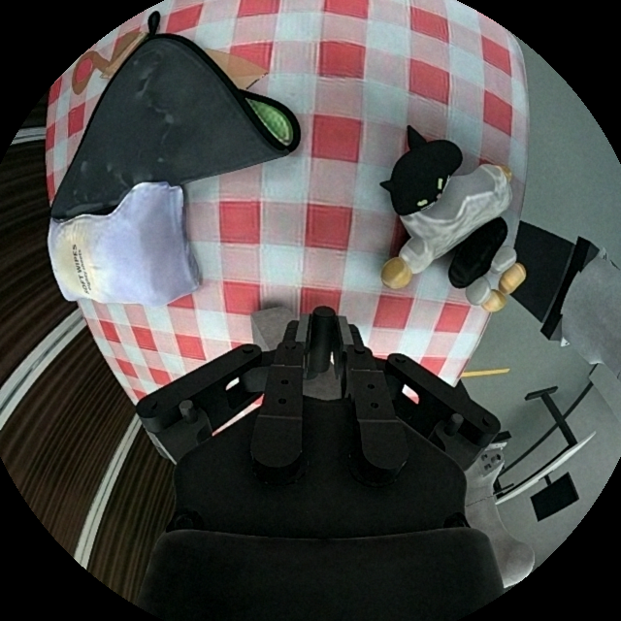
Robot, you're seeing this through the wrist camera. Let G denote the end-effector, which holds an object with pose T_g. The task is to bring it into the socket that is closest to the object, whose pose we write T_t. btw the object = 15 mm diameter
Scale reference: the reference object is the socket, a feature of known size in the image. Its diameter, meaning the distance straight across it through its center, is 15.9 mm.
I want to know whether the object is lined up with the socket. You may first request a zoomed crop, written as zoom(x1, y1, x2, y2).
zoom(270, 290, 400, 420)
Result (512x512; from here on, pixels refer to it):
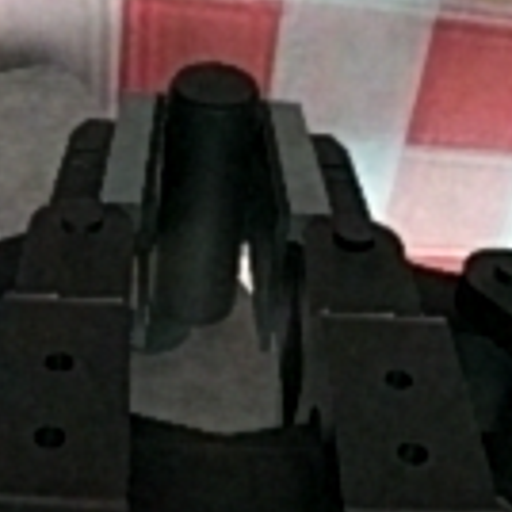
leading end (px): [193, 296]
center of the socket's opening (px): [148, 322]
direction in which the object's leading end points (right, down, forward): [-0.05, 0.86, 0.50]
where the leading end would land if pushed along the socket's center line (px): [189, 340]
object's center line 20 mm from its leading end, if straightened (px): [202, 206]
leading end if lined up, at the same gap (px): [151, 278]

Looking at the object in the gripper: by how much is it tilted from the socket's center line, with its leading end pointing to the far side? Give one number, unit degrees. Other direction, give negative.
-1

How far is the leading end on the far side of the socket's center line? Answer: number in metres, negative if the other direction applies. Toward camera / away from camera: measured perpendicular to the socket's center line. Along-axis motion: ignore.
-0.0039

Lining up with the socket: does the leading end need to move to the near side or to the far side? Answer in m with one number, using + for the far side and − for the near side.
0.0039

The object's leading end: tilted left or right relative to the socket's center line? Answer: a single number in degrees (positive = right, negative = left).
0

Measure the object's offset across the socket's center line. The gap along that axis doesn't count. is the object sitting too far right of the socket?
yes
